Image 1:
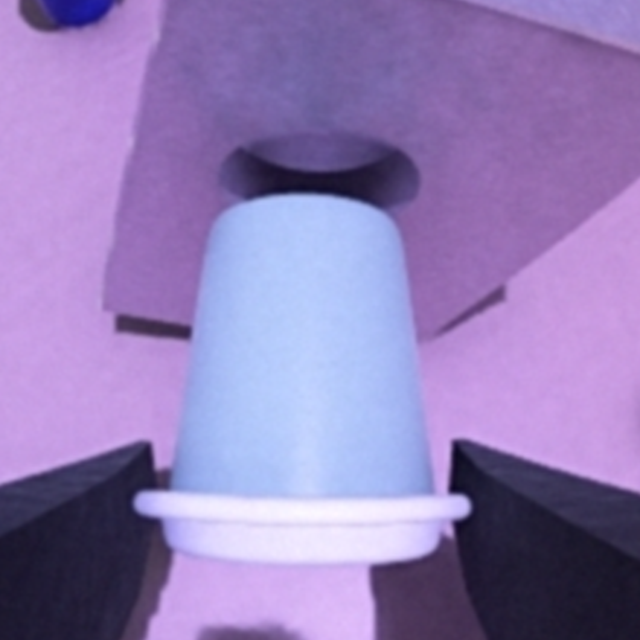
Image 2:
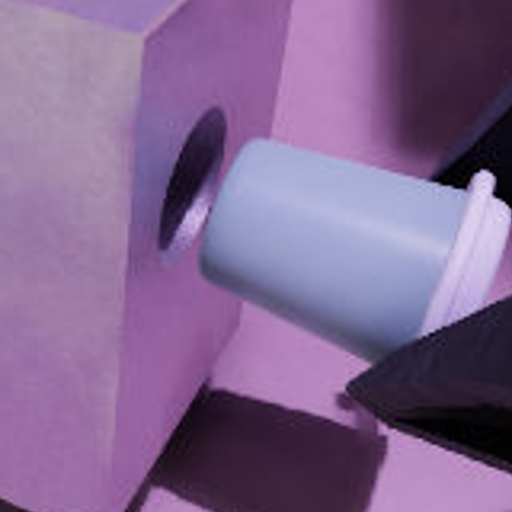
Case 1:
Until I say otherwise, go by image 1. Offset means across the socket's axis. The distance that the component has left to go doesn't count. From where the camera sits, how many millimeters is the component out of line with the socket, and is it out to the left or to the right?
1.7 mm, to the left

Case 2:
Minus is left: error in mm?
-1.7 mm

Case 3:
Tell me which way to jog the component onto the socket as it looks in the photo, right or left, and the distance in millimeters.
Right, 1.7 millimeters

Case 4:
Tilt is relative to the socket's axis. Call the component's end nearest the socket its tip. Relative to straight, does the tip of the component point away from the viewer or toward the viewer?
toward

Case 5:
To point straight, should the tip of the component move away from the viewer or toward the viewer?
away
